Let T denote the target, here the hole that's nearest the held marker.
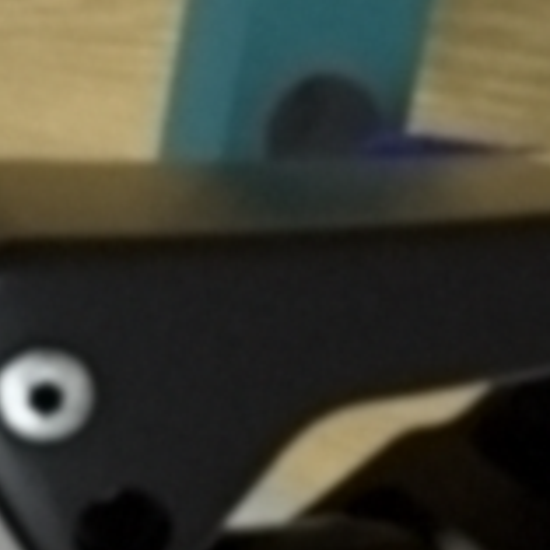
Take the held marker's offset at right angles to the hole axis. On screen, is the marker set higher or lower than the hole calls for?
lower
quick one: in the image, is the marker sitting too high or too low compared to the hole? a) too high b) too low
b
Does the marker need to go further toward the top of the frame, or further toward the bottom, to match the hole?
Further toward the top
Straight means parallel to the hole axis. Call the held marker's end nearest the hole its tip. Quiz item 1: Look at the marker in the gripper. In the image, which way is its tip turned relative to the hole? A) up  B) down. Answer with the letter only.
B
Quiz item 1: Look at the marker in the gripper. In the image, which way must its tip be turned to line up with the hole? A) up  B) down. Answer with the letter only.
A
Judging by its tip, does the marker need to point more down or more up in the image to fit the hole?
up
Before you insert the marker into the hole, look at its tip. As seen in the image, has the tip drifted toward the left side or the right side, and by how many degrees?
The left side, 7 degrees
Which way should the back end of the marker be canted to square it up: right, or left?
It should be canted left.
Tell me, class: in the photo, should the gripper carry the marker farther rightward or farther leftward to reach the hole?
It should carry it farther leftward.
